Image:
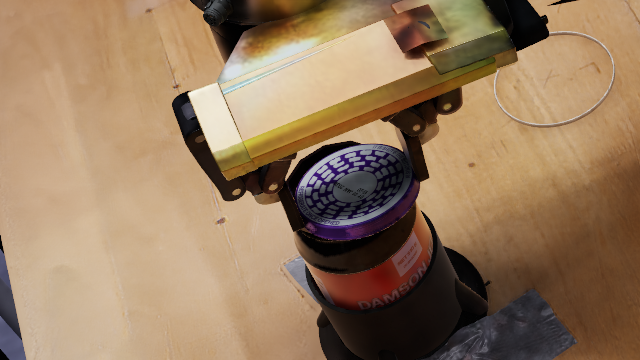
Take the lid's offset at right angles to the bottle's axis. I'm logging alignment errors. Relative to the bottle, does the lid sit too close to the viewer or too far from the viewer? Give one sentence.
It sits too close to the viewer.
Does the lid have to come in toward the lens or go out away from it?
out
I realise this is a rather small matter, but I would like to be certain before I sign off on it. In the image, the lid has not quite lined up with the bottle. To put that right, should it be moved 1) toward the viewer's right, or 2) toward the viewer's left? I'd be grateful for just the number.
2
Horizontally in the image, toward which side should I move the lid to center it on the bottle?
The left.
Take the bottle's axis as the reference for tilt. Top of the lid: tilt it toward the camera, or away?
Toward
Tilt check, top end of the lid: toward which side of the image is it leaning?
Right
